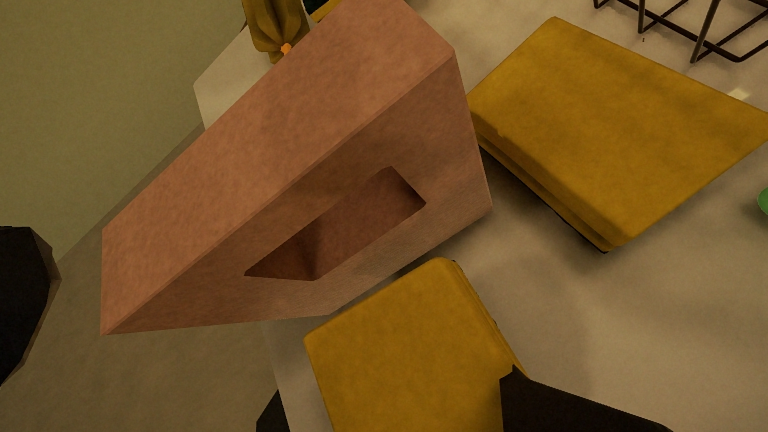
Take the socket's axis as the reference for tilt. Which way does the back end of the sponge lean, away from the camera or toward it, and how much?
Away from the camera, 4 degrees.
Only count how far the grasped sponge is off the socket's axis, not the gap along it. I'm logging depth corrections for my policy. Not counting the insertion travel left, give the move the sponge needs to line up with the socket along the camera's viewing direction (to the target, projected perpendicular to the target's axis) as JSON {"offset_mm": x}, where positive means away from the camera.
{"offset_mm": -23.2}
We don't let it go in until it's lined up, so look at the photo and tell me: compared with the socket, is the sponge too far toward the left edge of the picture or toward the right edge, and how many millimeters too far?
Toward the right edge, 5.3 mm
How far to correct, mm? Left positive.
5.3 mm
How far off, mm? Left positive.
-5.3 mm
